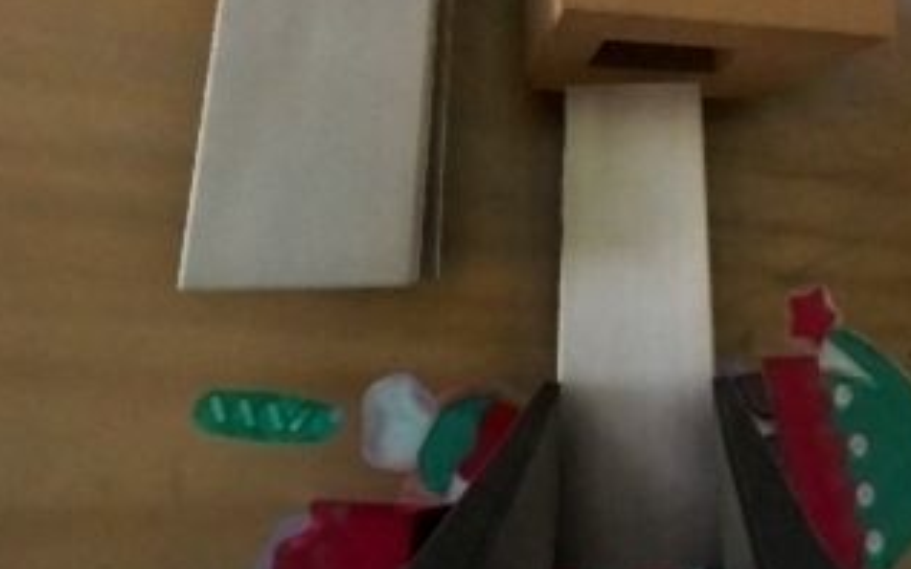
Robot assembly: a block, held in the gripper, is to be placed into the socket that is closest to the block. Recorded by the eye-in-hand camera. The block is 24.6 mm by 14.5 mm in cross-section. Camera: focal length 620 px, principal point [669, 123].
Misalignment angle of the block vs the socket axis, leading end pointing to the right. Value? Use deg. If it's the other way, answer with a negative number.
0

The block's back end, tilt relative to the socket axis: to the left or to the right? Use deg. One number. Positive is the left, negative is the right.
0

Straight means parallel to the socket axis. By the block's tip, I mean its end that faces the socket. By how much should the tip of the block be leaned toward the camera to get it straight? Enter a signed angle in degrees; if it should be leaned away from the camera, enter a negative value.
9°

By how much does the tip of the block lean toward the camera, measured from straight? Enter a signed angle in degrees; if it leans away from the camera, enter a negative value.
-9°

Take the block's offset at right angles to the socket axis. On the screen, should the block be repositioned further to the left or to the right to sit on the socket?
It should be repositioned further to the right.

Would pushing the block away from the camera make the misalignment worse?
Yes

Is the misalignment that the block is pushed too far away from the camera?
Yes

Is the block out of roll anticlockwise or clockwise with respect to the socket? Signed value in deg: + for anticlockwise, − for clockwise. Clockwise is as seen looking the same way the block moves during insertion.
17

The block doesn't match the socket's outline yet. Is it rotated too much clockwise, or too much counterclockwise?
It's rotated too much counterclockwise.
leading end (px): [634, 96]
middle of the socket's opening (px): [665, 58]
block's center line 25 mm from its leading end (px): [635, 226]
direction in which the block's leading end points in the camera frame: [-0.03, -0.94, 0.34]
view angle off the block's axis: 68 deg
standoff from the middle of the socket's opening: 5.0 mm
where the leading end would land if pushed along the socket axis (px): [633, 71]
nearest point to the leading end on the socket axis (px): [666, 85]
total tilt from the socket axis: 9 deg
